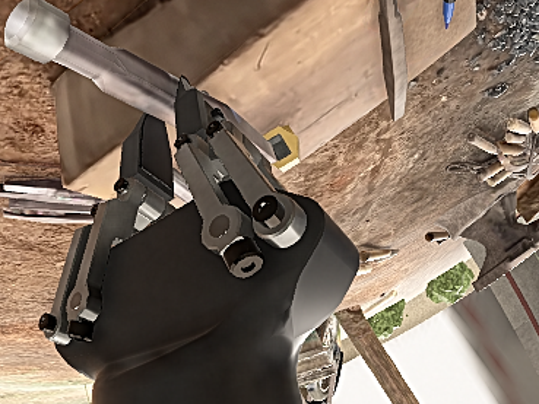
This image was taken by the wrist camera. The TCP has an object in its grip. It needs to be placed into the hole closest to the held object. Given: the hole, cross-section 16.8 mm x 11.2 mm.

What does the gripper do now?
Tilt the object's rear end 15 degrees right and 6 degrees toward the bottom of the picture, pivoting on its leading end. Twist it 9 degrees counterclockwise, as seen from its rear end. Shift the object 3.8 mm right and 7.6 mm toward the top of the picture. Then guide it straight in.
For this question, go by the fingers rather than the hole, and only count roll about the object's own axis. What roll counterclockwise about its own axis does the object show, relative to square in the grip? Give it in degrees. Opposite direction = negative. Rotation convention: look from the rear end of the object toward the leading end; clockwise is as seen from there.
-9
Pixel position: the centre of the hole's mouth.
(278,147)
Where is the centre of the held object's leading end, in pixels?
(271,154)
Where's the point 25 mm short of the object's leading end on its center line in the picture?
(258,147)
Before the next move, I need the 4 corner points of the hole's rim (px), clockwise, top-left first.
(267,141), (279,134), (290,152), (278,159)
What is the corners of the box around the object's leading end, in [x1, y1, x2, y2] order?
[265, 143, 277, 164]
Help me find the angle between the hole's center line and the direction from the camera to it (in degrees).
9 degrees
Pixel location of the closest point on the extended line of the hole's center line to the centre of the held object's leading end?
(276,144)
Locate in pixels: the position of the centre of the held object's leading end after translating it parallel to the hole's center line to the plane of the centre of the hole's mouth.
(274,156)
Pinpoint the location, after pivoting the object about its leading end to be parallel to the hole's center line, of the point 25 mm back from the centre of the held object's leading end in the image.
(267,150)
